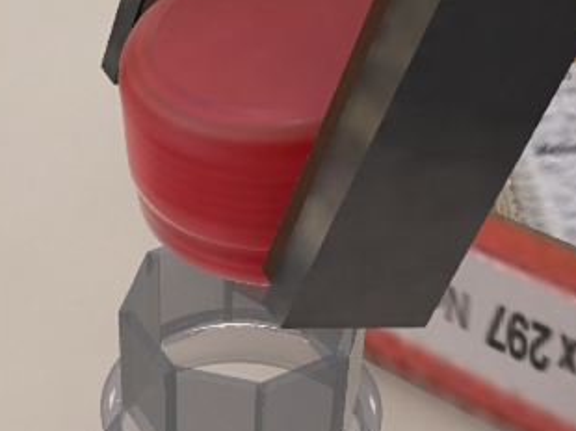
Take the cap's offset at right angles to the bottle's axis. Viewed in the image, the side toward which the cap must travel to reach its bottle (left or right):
Left
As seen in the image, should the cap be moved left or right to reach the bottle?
Left
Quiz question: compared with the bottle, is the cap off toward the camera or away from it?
Away from it
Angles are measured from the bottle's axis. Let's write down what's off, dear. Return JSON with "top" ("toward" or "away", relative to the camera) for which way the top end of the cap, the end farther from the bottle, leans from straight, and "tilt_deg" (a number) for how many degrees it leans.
{"top": "toward", "tilt_deg": 2}
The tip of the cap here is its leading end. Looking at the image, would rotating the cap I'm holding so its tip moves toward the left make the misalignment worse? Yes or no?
No
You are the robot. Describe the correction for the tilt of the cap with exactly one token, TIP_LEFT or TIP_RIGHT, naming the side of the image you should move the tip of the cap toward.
TIP_LEFT
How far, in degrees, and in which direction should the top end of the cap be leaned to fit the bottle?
6° to the right
